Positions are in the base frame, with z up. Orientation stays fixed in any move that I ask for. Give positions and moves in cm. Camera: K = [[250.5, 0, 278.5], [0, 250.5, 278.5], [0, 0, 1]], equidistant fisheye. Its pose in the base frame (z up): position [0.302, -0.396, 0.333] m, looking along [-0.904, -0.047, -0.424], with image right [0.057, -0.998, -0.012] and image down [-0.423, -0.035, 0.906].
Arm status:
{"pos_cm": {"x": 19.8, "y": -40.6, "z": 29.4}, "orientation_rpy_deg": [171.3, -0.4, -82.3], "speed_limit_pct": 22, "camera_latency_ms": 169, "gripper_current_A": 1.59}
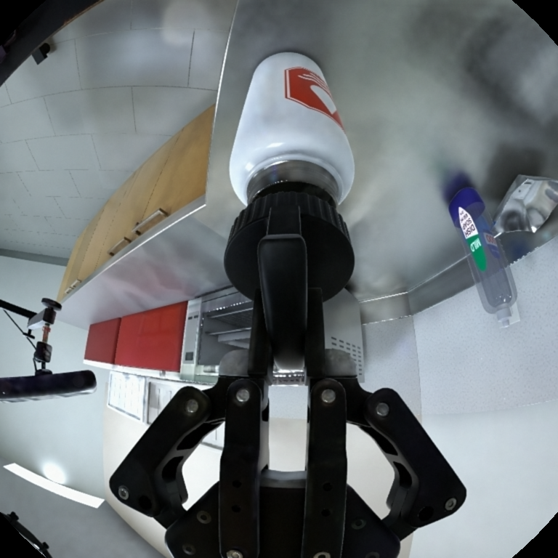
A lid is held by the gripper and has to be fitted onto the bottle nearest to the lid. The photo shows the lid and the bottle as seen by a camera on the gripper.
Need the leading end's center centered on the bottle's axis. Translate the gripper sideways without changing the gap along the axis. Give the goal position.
{"x": 19.8, "y": -40.9, "z": 29.4}
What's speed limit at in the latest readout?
22%
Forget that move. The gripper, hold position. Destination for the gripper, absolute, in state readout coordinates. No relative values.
{"x": 19.8, "y": -40.6, "z": 29.4}
